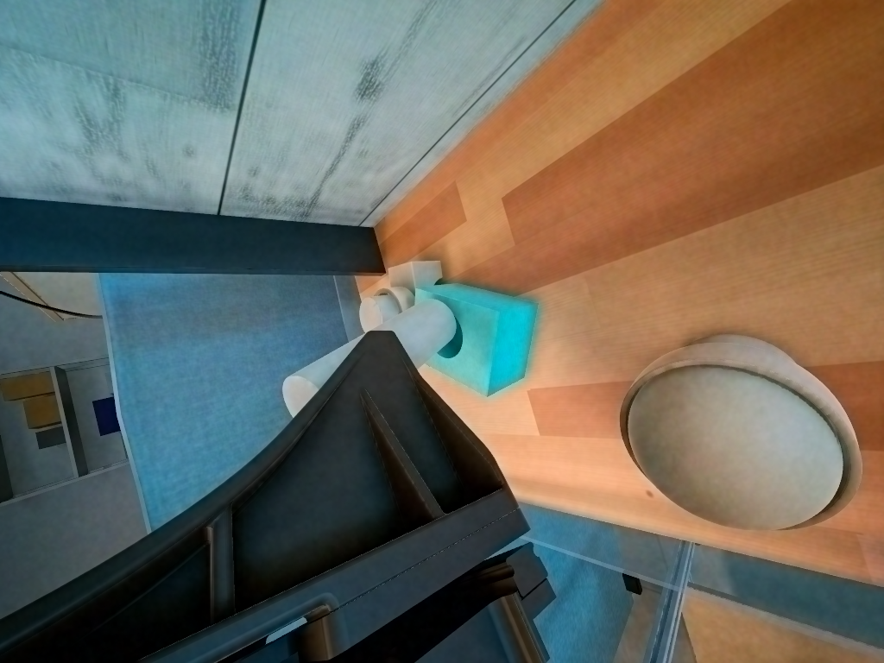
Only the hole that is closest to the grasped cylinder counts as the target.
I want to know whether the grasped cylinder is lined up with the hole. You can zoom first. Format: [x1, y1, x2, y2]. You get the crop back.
[360, 260, 490, 390]
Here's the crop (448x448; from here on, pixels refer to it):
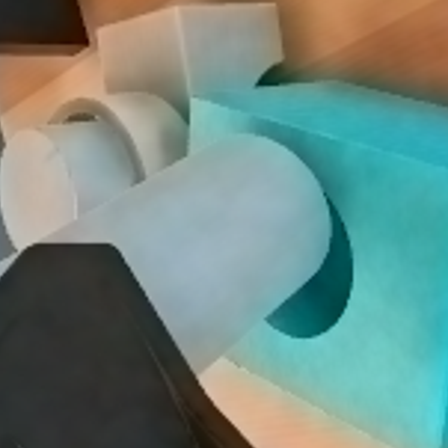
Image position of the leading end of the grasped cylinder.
(257, 213)
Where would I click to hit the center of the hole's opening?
(290, 256)
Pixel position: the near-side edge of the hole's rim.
(350, 244)
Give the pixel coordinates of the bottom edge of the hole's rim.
(308, 338)
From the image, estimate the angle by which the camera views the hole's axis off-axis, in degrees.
46.5 degrees
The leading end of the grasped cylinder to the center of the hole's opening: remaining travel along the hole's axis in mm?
5.1 mm
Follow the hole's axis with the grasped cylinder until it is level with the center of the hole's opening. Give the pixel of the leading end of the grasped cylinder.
(278, 209)
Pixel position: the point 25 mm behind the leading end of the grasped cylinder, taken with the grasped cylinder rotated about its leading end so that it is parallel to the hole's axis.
(140, 237)
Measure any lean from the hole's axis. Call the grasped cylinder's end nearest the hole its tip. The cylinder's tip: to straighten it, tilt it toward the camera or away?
Toward, by 11.9°.
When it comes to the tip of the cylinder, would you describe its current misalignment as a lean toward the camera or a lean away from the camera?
Away
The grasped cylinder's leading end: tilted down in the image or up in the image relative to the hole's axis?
Up
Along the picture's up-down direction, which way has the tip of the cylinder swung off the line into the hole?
Upward
